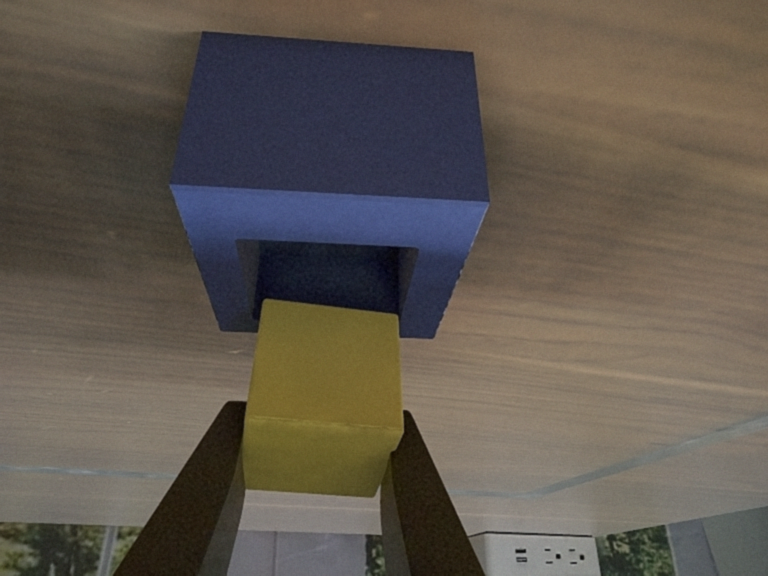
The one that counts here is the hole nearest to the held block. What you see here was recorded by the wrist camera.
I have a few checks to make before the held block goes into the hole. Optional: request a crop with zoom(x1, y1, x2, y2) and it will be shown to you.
zoom(170, 140, 560, 530)
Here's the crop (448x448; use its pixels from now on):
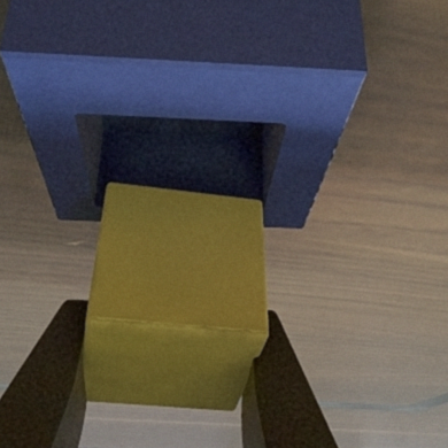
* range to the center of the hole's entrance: 10.3 cm
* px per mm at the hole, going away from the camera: 3.2
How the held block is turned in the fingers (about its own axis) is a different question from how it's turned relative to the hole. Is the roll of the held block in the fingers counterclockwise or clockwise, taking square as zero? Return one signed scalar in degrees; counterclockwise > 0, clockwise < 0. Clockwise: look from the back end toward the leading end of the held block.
-5
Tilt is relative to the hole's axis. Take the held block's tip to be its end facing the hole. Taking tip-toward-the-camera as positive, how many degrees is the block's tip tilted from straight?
-14 degrees
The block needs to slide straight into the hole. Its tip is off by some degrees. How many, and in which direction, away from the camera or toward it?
14 degrees, away from the camera.
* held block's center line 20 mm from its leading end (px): [170, 342]
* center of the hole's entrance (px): [180, 169]
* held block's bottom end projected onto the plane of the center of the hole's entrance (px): [177, 218]
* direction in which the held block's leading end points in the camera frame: [-0.02, -0.73, 0.69]
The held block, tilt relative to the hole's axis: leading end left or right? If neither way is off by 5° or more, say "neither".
neither
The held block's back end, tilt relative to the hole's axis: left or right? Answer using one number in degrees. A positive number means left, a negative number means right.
0
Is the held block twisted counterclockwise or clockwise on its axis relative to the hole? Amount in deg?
clockwise, 7°
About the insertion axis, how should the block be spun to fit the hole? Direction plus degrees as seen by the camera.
CCW 7°
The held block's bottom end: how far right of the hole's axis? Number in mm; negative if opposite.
-0.2
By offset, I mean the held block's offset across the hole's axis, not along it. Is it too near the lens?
No
